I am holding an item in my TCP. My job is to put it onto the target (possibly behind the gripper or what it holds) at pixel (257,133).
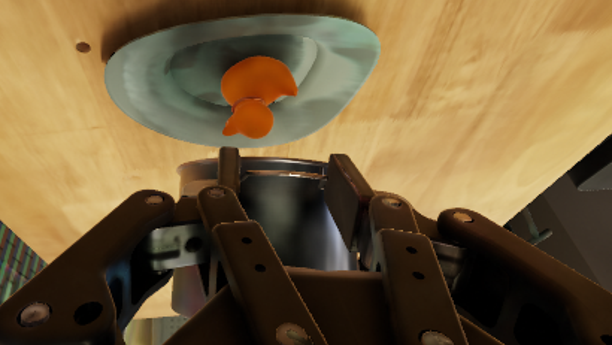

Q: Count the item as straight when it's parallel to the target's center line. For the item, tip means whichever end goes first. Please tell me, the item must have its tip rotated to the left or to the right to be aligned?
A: To the left.
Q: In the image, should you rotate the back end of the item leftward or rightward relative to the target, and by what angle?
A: Rightward, 10.6°
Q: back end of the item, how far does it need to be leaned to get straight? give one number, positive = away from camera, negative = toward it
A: -20.5°
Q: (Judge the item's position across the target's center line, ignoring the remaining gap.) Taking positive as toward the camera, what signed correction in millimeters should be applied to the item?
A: -8.8 mm
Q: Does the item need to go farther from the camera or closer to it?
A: Farther from the camera, by 8.8 mm.
